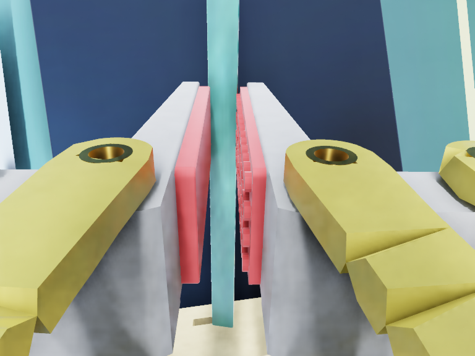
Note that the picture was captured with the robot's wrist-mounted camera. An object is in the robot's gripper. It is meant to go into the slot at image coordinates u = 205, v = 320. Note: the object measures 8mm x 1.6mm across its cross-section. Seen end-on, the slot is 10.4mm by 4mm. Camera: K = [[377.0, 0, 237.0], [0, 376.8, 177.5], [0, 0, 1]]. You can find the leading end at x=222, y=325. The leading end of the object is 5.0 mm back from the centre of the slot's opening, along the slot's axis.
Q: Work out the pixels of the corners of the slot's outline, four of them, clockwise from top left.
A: x=193, y=319, x=218, y=315, x=218, y=322, x=192, y=326
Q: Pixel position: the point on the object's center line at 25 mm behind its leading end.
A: x=222, y=273
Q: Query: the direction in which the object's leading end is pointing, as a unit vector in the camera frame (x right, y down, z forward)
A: [-0.02, 0.90, 0.44]
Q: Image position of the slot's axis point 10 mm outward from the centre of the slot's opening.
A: x=201, y=300
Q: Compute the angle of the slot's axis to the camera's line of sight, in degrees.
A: 51.2°
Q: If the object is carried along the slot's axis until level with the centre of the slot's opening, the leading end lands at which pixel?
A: x=224, y=335
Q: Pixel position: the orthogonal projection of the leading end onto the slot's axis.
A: x=203, y=310
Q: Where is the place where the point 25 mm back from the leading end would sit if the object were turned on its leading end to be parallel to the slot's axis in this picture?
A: x=213, y=268
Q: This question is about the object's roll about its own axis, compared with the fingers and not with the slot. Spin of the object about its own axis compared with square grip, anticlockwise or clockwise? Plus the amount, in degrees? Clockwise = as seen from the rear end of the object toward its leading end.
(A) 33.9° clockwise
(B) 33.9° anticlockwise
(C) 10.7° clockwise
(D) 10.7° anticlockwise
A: C
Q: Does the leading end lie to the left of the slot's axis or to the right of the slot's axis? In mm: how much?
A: Right, 6.3 mm
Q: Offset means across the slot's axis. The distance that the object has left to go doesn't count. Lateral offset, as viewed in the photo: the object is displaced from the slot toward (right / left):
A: Right
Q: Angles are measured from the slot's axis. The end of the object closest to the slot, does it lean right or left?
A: It leans left.
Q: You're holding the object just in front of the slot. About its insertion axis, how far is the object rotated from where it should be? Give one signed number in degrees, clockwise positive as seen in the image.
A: +12.2°
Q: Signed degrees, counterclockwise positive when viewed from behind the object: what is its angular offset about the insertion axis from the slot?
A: -12.2
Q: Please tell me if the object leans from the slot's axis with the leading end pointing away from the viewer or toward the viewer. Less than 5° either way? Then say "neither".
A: Away
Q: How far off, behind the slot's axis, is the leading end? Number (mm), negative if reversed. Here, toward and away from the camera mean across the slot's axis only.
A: -10.8
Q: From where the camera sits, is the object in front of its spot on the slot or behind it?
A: in front
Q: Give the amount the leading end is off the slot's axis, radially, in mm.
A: 12.5 mm
